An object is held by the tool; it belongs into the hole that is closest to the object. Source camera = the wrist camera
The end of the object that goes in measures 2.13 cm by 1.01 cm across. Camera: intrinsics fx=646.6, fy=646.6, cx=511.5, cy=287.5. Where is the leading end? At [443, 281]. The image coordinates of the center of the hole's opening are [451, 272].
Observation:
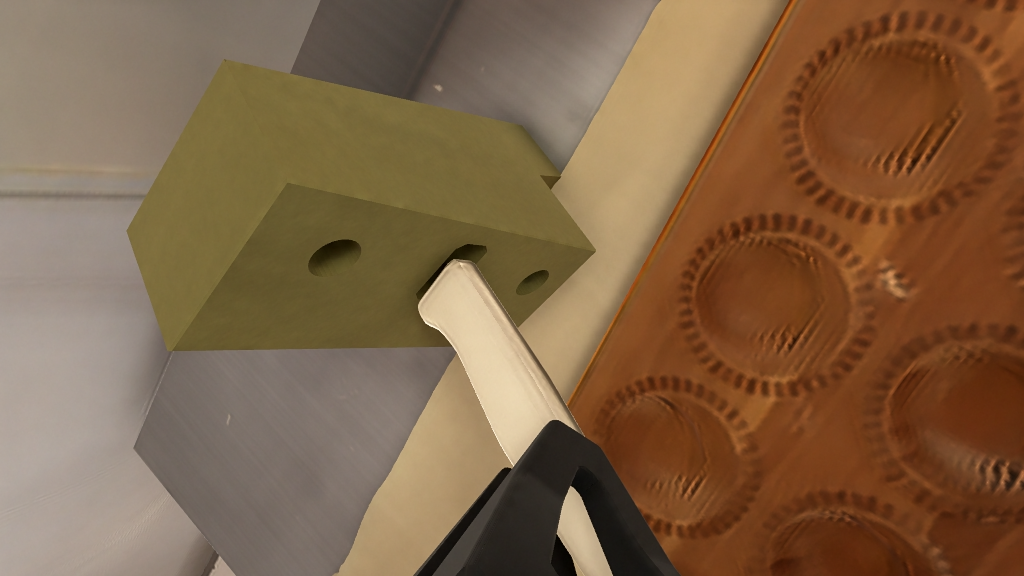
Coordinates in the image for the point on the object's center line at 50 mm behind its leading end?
[528, 426]
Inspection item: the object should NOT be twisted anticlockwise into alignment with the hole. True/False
True
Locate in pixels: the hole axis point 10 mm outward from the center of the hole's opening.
[467, 299]
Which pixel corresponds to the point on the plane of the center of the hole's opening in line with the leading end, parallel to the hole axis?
[439, 276]
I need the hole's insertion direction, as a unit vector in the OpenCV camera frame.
[-0.50, -0.76, 0.42]
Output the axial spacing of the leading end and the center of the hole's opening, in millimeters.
2.0 mm
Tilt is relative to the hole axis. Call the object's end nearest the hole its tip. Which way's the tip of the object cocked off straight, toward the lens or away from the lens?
Away
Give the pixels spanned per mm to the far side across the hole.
1.7
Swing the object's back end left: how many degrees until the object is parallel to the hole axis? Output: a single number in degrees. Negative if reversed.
0
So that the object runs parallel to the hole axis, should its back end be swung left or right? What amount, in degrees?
0 degrees
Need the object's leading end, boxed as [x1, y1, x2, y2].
[416, 256, 470, 304]
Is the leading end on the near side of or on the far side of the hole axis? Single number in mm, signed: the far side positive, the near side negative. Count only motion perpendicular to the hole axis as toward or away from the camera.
-1.9
